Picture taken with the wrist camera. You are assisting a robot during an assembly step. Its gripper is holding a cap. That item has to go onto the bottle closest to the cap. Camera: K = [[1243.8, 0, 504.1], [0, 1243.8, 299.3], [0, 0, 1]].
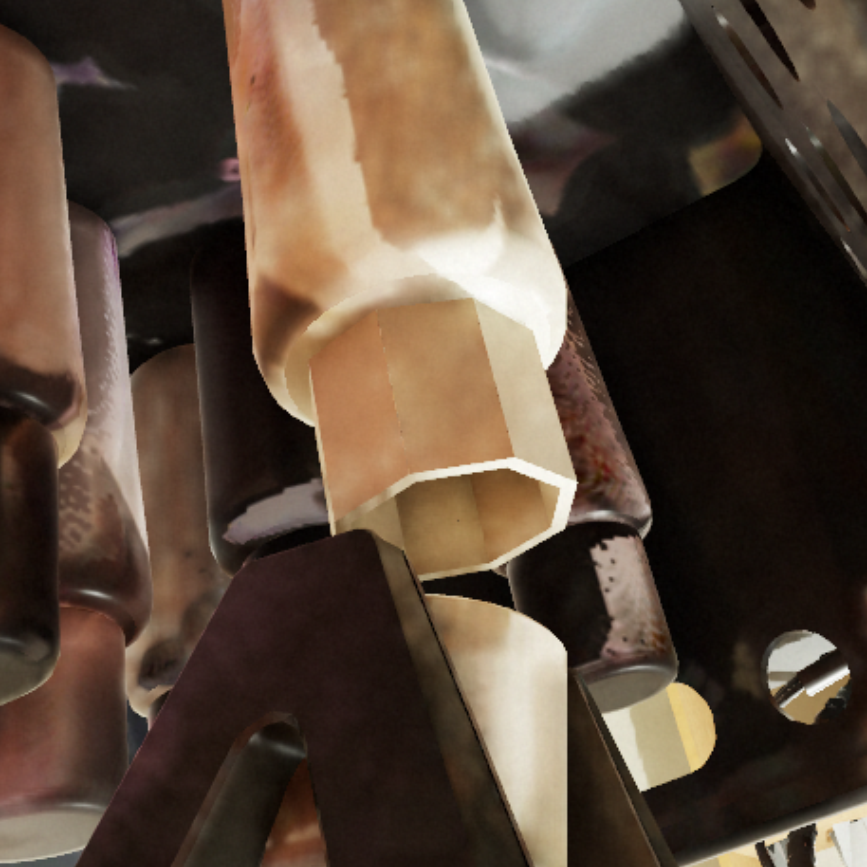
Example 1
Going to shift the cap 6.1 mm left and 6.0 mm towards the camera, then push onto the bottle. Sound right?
No. That move goes the wrong way. Tilt the cap's rear end 12.3 degrees right and 2.5 degrees away from the camera, pivoting on its leading end. Move the cap 6.1 mm right and 6.0 mm towards the camera. Then guide it straight on.
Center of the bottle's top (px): (455, 525)
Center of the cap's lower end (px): (409, 651)
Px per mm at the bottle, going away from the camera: 5.0
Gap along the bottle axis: 7.9 mm
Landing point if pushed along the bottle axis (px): (394, 568)
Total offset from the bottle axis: 8.6 mm
